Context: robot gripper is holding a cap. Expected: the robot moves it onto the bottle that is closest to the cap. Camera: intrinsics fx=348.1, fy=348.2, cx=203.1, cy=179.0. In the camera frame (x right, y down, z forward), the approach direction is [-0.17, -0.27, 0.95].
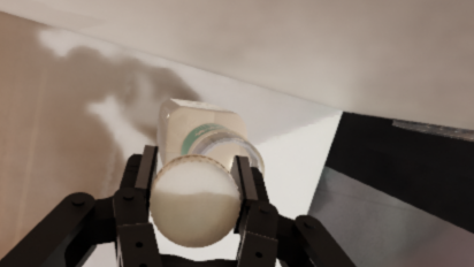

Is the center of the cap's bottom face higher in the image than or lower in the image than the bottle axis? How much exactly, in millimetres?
6.6 mm lower
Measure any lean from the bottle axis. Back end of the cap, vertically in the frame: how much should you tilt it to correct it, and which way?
5°, down
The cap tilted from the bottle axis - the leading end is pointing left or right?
Right
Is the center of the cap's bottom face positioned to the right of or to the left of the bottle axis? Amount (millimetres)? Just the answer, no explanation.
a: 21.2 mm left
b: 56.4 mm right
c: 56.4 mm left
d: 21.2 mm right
a
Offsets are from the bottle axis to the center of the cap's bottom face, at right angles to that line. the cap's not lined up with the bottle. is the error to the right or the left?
to the left
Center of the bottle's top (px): (229,173)
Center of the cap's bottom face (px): (193,195)
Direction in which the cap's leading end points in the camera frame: [-0.07, -0.18, 0.98]
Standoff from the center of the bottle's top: 13.6 mm
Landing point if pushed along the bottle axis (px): (189,187)
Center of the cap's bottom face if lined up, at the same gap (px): (236,180)
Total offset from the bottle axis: 22.2 mm
